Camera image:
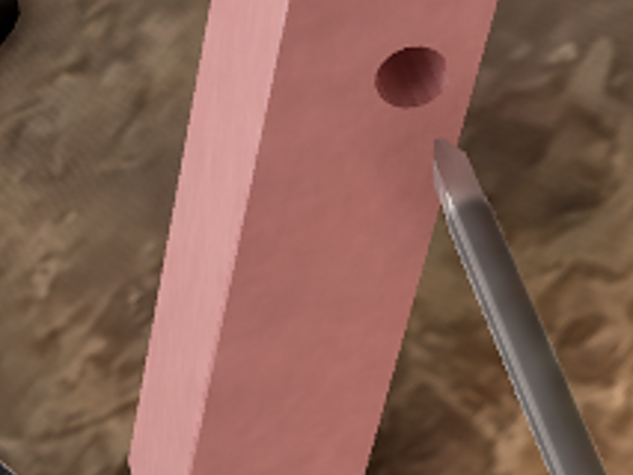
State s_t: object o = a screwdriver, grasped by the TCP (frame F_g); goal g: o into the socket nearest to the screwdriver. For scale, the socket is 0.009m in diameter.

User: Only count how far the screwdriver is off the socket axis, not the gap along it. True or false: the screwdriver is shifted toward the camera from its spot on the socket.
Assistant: False
